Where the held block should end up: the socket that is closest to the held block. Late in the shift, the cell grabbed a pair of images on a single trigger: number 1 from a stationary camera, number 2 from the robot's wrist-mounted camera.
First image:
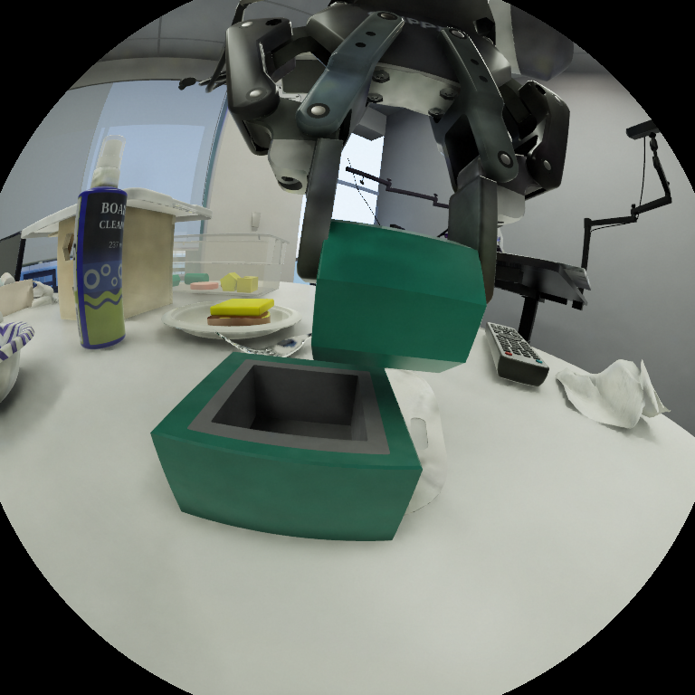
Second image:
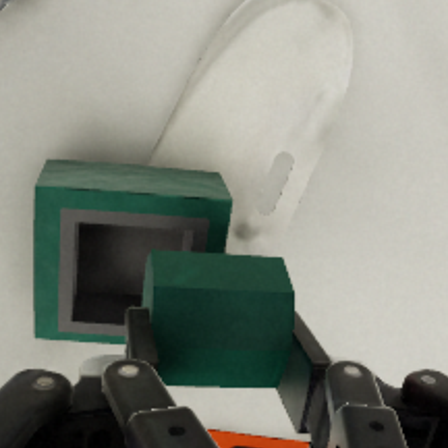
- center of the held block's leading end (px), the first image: (376, 353)
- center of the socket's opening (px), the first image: (297, 395)
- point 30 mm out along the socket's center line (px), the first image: (302, 298)
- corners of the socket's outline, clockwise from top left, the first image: (253, 364), (358, 375), (368, 441), (210, 421)
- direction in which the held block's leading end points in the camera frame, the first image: [-0.13, 0.86, 0.50]
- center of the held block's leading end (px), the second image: (204, 279)
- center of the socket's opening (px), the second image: (130, 278)
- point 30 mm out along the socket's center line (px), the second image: (130, 323)
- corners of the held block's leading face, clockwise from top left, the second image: (147, 253), (269, 259), (256, 303), (142, 298)
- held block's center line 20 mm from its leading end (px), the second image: (211, 321)
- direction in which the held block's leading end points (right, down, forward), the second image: [-0.02, -0.64, 0.77]
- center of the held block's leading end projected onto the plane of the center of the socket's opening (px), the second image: (200, 261)
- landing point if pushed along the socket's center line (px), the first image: (370, 390)
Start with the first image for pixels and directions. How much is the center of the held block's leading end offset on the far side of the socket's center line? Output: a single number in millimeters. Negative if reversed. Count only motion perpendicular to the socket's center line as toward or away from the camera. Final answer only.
9.3
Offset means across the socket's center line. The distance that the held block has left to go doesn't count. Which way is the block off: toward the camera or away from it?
Away from the camera, 9.3 mm.
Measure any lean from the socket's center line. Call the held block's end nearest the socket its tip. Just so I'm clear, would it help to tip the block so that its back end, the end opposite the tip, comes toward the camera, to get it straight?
No
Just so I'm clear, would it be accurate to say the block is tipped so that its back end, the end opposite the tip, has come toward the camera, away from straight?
Yes
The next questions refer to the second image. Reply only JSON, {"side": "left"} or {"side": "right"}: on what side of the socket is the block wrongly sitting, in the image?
{"side": "right"}
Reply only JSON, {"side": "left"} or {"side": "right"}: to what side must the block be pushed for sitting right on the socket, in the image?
{"side": "left"}
